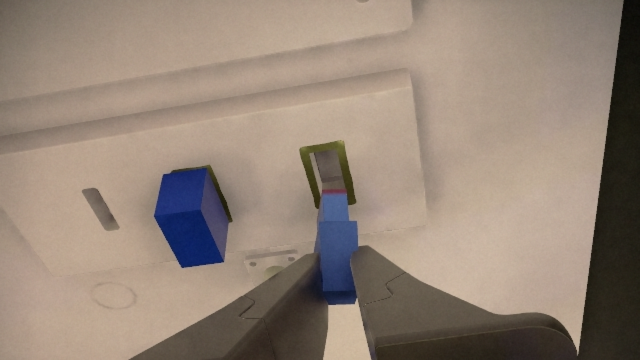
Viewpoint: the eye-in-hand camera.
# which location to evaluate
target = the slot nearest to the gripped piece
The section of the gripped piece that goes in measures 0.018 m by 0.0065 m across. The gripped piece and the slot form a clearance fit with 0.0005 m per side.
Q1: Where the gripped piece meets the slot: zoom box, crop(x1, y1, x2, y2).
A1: crop(250, 130, 480, 360)
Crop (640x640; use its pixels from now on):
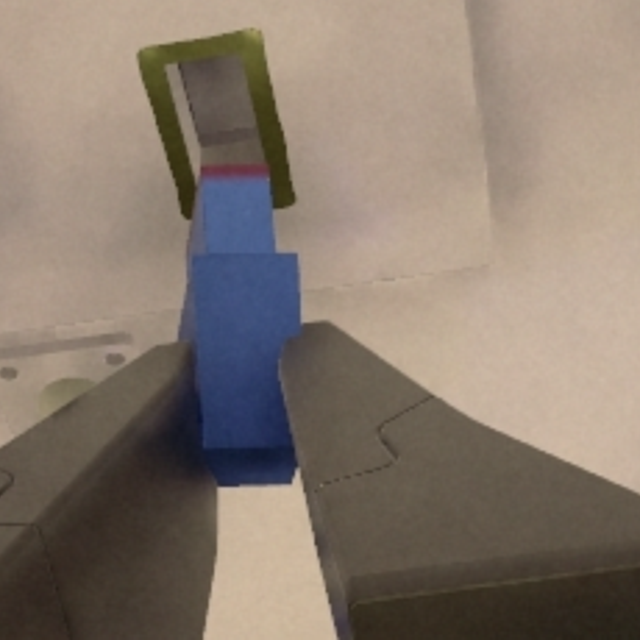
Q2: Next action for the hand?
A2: Swing the gripped piece's tail end 3° to the left and 16° nearer to the camera, pivoting on its leading end. Twist it 15° anticlockwise, as seen from its tail end. Shift the gripped piece 5.8 mm nearer to the camera. Then slide it straight in.
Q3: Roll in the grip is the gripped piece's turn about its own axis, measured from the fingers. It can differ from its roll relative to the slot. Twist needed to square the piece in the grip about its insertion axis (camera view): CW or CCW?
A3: CCW
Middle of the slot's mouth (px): [220, 132]
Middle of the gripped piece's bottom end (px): [224, 211]
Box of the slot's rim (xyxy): [161, 52, 274, 207]
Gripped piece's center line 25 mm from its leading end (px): [247, 455]
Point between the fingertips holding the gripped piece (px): [261, 364]
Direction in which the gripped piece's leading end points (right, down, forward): [-0.07, -0.86, 0.51]
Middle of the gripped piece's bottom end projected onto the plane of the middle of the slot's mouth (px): [223, 175]
